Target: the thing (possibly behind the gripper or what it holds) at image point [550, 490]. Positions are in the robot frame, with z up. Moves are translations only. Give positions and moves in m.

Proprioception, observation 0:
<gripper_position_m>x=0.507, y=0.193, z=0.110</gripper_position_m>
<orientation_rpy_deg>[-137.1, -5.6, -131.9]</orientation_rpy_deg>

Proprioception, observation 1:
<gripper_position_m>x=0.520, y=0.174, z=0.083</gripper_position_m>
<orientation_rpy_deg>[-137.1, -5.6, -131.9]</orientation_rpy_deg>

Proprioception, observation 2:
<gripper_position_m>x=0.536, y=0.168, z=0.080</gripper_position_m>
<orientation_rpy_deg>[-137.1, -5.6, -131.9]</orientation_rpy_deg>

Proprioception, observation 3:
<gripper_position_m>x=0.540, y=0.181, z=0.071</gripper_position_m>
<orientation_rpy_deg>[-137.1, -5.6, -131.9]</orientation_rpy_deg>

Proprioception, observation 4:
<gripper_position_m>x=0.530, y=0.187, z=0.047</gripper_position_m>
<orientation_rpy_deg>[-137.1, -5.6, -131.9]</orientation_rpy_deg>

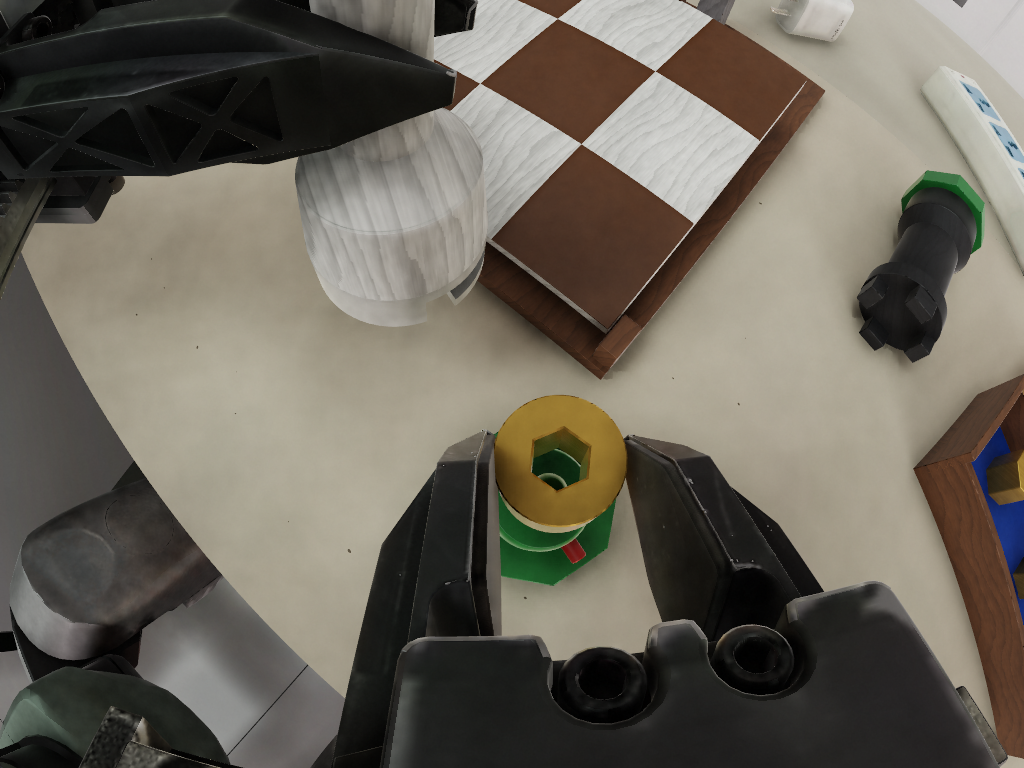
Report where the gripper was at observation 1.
x=0.520, y=0.174, z=0.083
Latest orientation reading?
[-137.1, -5.6, -131.9]
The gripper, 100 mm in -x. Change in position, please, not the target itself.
x=-0.100, y=0.000, z=0.000
